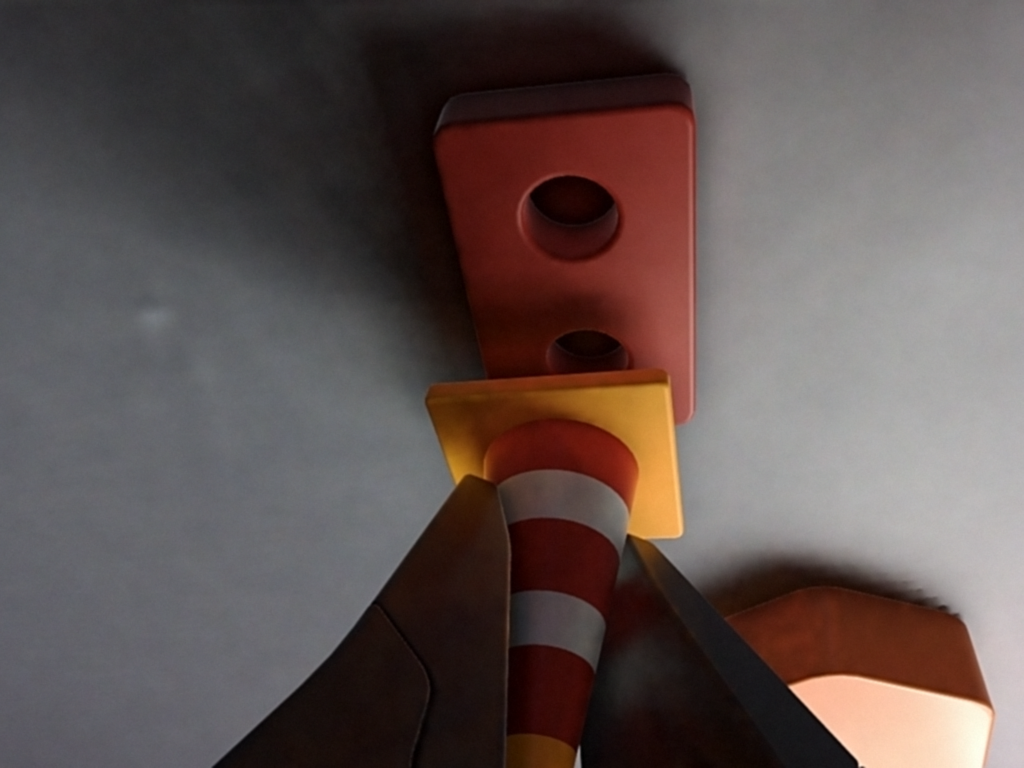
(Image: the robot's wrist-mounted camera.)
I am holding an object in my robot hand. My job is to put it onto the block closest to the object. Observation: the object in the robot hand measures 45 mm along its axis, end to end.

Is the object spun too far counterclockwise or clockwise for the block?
Counterclockwise
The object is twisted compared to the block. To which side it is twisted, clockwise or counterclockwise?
Counterclockwise
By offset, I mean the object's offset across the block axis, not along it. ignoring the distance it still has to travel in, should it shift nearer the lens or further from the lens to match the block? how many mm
nearer the lens, 21.2 mm
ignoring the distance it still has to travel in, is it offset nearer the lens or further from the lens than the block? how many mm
further from the lens, 21.2 mm
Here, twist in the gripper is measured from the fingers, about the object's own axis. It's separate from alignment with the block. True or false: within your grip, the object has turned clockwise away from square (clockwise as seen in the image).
False
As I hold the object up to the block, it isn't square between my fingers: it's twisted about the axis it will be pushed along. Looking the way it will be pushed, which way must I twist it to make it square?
Clockwise
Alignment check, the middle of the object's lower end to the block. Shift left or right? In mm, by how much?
right, 0.6 mm
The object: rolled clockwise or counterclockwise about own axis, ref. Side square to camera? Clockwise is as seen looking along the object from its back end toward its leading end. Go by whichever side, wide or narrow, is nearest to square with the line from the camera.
counterclockwise
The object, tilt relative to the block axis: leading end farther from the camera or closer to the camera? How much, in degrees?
farther, 1°
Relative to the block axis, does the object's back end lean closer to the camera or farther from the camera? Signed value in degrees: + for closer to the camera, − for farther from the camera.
1
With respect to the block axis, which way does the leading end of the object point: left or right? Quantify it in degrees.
0°
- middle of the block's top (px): (580, 297)
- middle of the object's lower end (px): (562, 457)
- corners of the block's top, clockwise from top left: (424, 129), (695, 100), (699, 425), (500, 432)
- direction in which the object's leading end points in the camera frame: [0.11, -0.68, 0.72]
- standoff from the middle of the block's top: 5.2 mm
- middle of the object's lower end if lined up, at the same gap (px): (577, 327)
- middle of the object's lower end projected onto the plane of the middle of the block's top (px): (564, 426)
